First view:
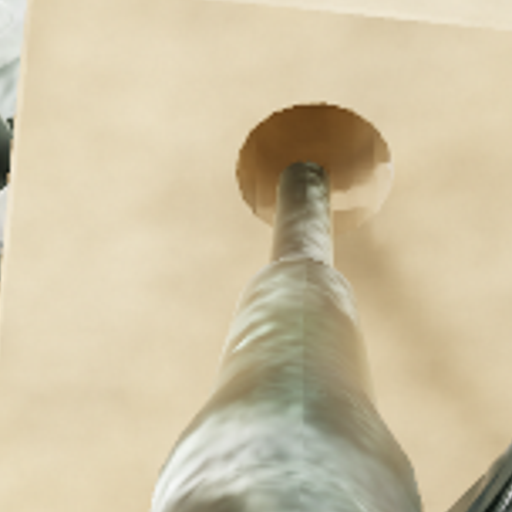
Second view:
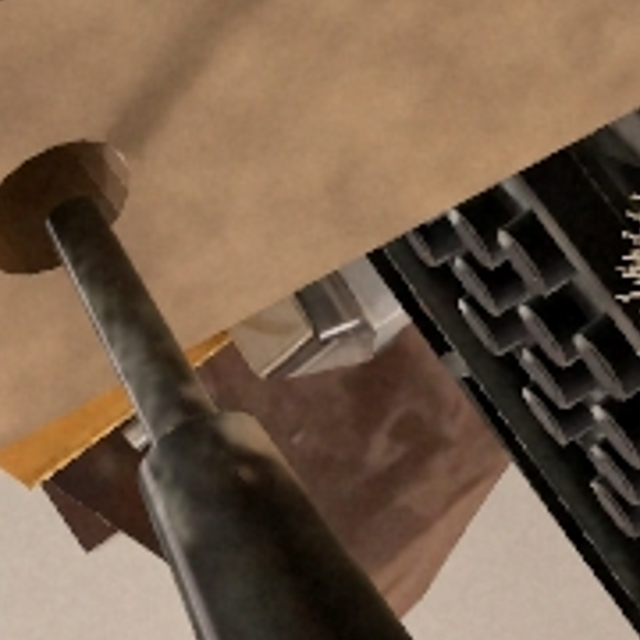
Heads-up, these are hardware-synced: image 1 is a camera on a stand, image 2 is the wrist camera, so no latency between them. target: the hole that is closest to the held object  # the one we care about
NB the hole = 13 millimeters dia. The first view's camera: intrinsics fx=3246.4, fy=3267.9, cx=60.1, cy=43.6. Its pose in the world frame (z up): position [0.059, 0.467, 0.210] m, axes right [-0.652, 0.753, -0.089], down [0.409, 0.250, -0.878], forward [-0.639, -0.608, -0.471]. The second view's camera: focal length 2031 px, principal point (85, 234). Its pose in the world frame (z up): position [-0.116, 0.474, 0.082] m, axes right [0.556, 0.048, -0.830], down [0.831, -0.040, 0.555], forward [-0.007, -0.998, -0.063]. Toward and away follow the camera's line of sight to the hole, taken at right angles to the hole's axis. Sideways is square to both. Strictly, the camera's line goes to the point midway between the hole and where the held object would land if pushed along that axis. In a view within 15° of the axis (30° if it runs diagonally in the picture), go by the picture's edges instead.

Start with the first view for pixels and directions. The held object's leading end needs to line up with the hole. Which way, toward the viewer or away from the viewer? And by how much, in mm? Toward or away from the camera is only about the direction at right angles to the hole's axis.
Toward, 1 mm
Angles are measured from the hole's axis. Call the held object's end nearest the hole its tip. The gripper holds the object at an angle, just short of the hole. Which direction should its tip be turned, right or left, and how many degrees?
Left, 2 degrees
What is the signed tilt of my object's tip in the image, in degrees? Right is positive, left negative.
2°
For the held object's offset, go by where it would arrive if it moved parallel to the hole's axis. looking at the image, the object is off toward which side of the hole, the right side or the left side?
the left side
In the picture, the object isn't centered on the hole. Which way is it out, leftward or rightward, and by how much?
Leftward, 1 mm
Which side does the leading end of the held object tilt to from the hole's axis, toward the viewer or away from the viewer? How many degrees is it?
Away, 7°
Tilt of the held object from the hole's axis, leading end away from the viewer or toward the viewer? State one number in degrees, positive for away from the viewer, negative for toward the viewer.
7
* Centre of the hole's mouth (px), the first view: (314, 171)
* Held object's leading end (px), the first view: (304, 185)
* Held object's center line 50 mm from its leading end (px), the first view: (289, 492)
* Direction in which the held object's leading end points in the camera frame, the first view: [0.09, -0.37, 0.92]
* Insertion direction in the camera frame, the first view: [0.06, -0.48, 0.88]
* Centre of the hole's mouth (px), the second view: (54, 209)
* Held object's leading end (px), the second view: (72, 217)
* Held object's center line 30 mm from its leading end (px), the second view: (243, 536)
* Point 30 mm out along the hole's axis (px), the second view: (265, 496)
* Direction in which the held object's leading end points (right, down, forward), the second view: [-0.38, -0.71, 0.60]
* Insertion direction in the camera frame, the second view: [-0.47, -0.63, 0.62]
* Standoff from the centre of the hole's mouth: 1 mm
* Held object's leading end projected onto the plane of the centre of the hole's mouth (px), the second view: (66, 209)
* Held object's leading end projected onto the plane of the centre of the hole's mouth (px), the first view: (304, 180)
